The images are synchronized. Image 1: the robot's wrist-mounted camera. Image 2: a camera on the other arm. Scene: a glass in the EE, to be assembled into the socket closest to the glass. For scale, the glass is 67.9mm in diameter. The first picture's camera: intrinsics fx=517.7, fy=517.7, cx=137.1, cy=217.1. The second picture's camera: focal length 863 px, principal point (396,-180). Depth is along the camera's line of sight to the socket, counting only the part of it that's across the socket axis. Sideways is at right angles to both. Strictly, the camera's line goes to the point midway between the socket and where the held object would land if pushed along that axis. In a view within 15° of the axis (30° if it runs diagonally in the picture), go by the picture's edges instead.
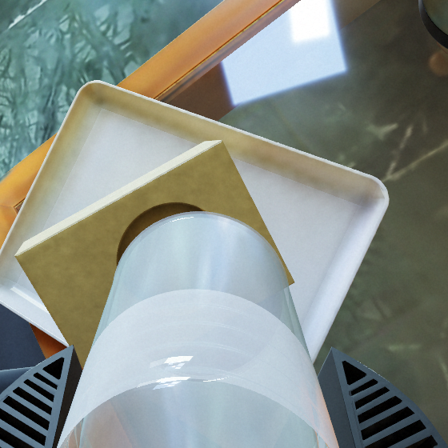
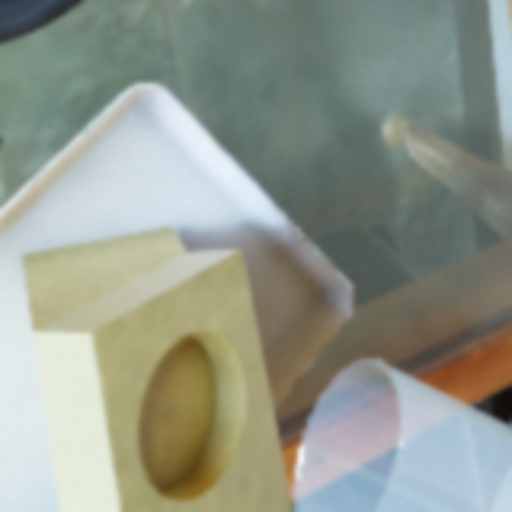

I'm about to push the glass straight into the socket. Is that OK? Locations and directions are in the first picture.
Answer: No. Swing the glass's rear end 13° to the right, pivoting on its leading end. Shift the glass 8.7 mm to the right and 7.6 mm toward the bottom of the picture. Then slide it straight in.
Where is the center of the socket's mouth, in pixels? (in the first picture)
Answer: (174,260)
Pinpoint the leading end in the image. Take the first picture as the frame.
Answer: (199,297)
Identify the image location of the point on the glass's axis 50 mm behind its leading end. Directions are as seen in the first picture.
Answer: (197,347)
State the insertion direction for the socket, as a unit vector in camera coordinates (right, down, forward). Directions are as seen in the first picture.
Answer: [-0.10, -0.13, 0.99]
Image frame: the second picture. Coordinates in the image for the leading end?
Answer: (351,450)
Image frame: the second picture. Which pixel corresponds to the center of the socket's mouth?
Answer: (195,412)
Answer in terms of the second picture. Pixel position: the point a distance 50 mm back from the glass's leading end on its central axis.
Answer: (449,497)
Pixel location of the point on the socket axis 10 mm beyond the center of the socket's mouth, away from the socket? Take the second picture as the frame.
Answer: (209,413)
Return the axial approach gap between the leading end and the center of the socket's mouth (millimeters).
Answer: 105.9 mm
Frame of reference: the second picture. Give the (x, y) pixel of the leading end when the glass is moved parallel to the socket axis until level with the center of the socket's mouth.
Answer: (180,433)
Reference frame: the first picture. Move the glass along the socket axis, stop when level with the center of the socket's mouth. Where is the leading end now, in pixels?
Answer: (160,247)
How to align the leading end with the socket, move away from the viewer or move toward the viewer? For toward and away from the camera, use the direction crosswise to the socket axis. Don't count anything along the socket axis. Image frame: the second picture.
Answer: Away
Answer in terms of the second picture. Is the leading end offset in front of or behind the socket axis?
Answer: In front
